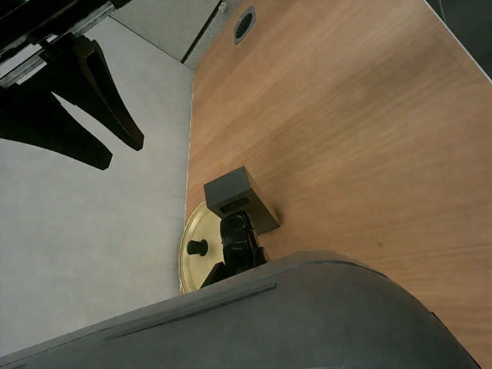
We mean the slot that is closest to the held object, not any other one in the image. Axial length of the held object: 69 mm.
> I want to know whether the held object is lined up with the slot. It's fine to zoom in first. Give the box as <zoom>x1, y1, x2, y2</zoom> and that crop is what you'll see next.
<zoom>180, 180, 290, 290</zoom>
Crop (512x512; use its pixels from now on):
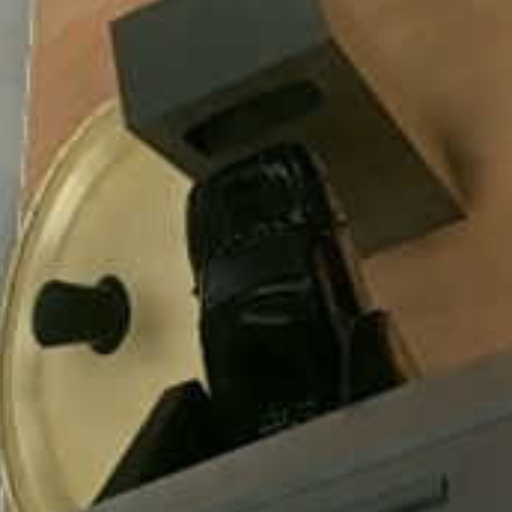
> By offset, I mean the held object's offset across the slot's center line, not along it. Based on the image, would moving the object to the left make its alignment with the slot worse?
Yes
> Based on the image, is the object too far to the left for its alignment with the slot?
Yes
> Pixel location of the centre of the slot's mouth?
(254, 117)
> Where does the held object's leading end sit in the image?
(246, 160)
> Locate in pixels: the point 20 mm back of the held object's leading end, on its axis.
(270, 255)
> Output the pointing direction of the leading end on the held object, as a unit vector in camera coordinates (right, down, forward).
[-0.25, -0.78, 0.58]
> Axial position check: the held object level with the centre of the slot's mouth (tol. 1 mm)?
No
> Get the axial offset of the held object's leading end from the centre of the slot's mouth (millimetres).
8.9
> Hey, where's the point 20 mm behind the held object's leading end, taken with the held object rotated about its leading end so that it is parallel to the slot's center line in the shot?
(268, 255)
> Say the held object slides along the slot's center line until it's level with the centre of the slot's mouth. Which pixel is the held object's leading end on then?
(237, 121)
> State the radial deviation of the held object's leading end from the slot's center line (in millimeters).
3.4
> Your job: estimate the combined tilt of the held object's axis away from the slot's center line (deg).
1
